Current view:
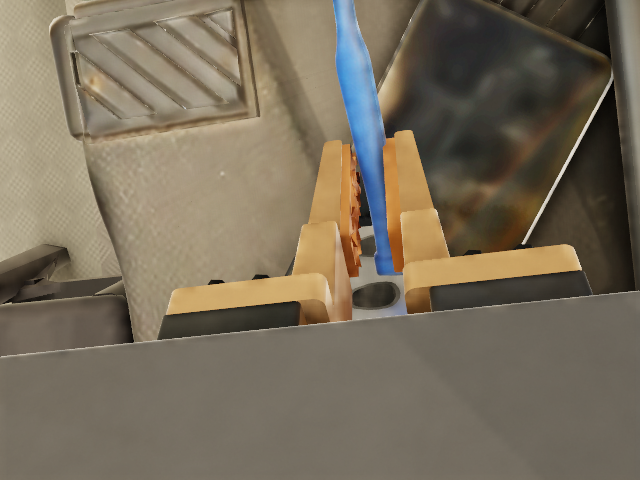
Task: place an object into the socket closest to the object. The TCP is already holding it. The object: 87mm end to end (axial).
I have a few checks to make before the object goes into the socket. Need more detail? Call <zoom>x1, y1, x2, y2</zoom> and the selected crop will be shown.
<zoom>320, 170, 470, 320</zoom>
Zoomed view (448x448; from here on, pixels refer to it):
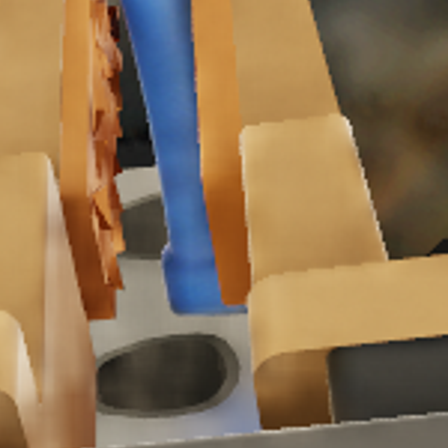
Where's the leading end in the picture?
(215, 314)
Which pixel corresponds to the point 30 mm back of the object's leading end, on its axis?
(169, 70)
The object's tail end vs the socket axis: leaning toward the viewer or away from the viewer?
toward
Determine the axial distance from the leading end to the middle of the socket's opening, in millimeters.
4.8 mm
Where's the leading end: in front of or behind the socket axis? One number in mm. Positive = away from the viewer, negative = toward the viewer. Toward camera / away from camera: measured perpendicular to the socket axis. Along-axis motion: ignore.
1.8
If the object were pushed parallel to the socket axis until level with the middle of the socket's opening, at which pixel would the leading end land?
(221, 351)
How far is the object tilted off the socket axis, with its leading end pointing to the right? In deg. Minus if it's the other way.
1
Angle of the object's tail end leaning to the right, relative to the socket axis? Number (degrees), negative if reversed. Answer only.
-1
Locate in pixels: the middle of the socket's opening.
(159, 375)
